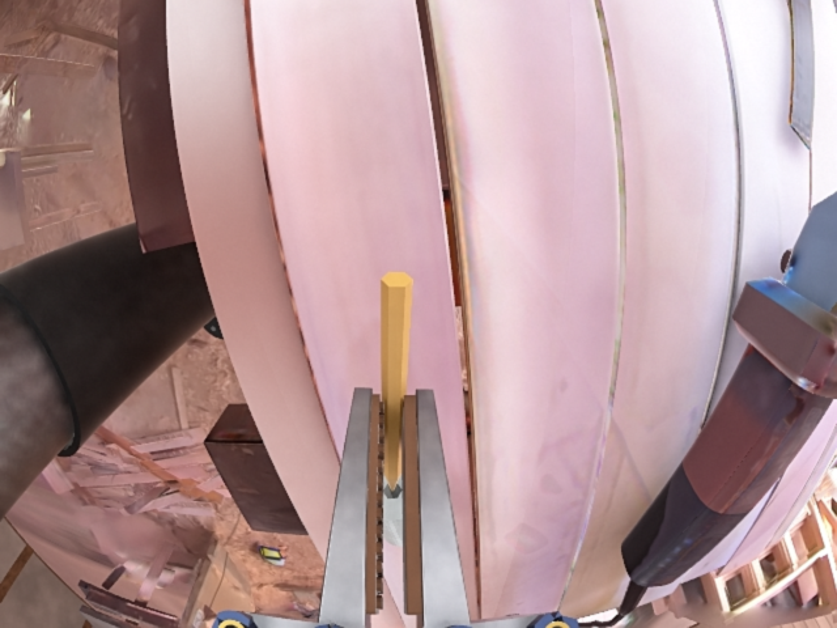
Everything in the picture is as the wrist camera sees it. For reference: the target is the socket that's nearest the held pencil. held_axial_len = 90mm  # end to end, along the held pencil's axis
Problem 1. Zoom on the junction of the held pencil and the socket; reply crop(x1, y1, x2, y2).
crop(330, 420, 470, 560)
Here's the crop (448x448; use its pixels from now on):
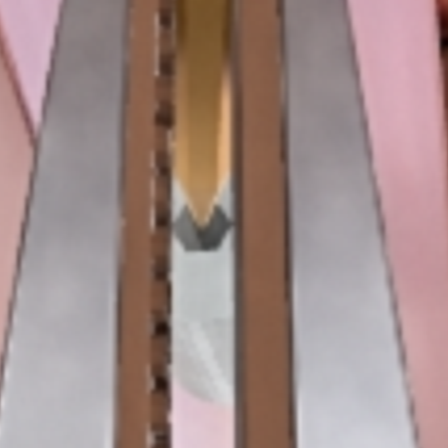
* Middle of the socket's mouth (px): (201, 226)
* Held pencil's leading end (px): (201, 224)
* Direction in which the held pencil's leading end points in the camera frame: [-0.06, 0.80, 0.60]
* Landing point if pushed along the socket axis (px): (201, 226)
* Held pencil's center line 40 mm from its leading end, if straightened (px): (132, 31)
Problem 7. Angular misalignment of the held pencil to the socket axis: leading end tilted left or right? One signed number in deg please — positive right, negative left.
-9
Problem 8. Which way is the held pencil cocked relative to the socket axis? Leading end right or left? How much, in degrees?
Left, 9°
